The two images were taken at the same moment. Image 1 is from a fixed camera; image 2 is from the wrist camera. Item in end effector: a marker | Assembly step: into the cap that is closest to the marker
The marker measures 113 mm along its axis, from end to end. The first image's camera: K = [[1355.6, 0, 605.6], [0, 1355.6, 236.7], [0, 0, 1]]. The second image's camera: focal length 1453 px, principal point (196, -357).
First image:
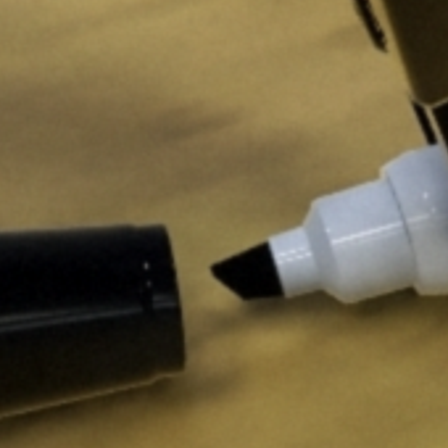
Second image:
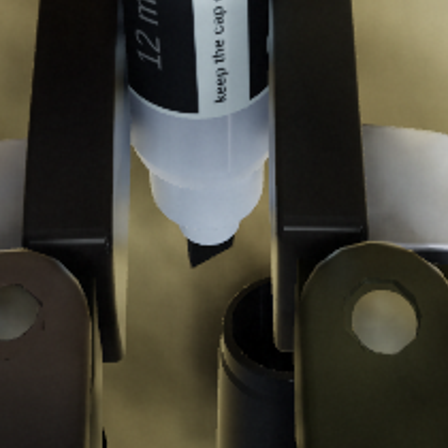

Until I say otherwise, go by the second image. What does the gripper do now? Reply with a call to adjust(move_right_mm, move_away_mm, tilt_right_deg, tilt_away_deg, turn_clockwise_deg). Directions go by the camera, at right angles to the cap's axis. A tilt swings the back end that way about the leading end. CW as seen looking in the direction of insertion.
adjust(9.3, -4.9, -1, 11, 0)
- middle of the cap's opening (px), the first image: (175, 297)
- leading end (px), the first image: (213, 280)
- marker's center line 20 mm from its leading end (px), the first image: (391, 227)
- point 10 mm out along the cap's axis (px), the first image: (276, 283)
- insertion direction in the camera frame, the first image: [-0.92, 0.13, -0.36]
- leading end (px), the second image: (203, 260)
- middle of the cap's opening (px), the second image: (290, 323)
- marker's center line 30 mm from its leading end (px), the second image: (192, 70)
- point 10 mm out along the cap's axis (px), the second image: (288, 250)
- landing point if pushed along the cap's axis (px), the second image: (205, 293)
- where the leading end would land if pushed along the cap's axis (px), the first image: (168, 287)
